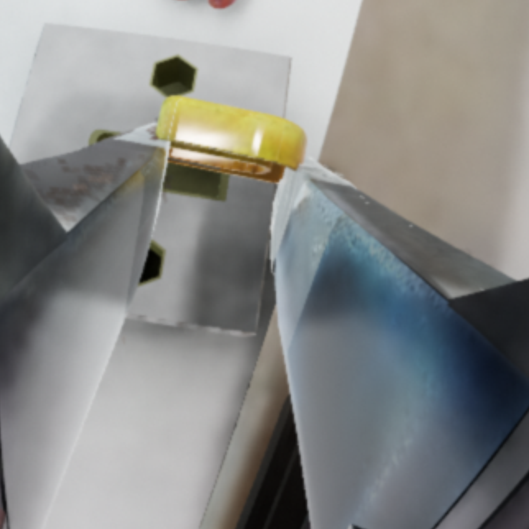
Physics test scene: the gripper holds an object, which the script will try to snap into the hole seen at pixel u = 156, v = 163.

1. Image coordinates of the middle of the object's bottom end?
(223, 153)
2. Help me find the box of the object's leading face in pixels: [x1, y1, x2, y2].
[155, 122, 288, 184]
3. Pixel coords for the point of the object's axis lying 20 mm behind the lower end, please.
(238, 129)
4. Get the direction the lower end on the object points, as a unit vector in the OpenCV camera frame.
[-0.11, 0.11, 0.99]
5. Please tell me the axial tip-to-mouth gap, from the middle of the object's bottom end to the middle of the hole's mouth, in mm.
16 mm
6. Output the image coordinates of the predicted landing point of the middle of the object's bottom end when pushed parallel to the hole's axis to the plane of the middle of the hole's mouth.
(218, 178)
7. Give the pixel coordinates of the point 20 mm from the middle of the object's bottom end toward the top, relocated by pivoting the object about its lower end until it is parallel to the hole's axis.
(230, 109)
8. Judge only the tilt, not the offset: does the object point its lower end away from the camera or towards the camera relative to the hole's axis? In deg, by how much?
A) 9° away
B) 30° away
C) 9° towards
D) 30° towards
A
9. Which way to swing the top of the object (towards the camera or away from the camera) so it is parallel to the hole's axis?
Away
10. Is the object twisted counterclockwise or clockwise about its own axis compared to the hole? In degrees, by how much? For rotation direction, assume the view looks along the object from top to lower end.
Clockwise, 1°
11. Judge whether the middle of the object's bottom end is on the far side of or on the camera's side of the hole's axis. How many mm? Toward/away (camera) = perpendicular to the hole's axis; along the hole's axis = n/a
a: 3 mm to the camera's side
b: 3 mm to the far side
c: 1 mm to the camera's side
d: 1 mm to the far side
a
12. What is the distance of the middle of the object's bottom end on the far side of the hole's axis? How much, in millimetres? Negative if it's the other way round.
-3
